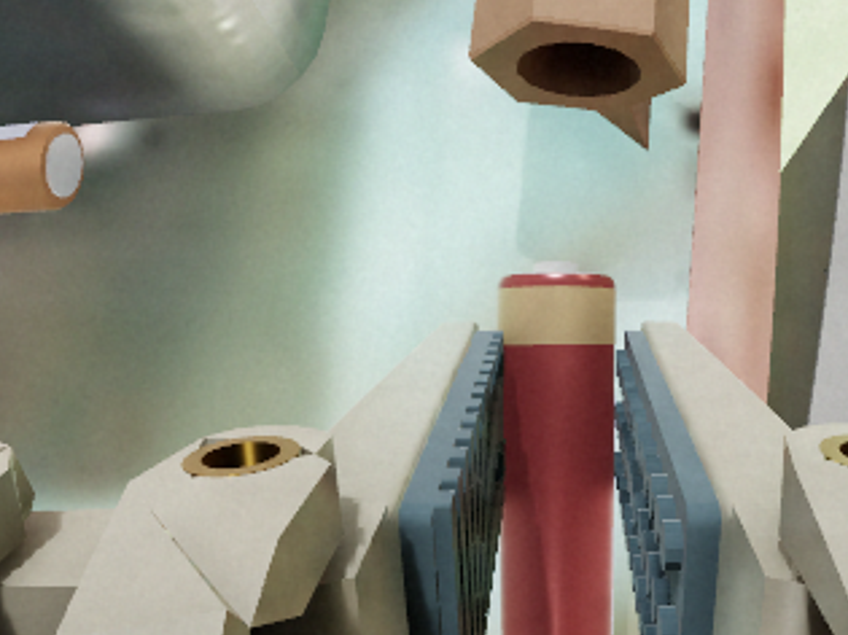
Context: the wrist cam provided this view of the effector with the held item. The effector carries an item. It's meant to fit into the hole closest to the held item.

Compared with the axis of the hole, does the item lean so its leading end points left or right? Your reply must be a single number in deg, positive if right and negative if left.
-4

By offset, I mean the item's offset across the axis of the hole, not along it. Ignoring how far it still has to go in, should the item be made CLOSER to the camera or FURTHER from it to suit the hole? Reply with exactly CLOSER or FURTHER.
CLOSER

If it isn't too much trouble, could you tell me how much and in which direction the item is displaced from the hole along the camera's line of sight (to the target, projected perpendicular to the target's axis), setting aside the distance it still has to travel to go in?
3.9 mm away from the camera

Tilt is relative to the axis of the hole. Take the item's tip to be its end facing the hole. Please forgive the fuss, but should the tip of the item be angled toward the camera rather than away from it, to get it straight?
No

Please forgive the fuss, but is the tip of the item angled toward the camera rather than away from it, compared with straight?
Yes
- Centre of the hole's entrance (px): x=578, y=71
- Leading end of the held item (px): x=556, y=263
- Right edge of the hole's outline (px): x=641, y=76
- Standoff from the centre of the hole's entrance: 23.7 mm
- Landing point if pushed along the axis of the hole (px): x=570, y=84
